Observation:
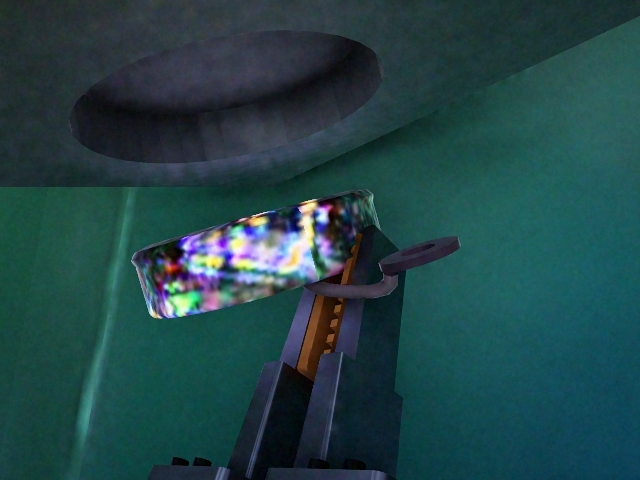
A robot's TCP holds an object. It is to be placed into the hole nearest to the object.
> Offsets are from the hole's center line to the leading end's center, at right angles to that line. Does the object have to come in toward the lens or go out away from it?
in
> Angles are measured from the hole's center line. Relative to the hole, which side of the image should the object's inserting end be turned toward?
Right
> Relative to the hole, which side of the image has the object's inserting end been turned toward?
Left
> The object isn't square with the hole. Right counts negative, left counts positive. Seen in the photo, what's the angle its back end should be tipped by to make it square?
3°
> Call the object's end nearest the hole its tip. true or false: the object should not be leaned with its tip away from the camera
false
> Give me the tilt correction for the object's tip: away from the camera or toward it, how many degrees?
Away from the camera, 9°
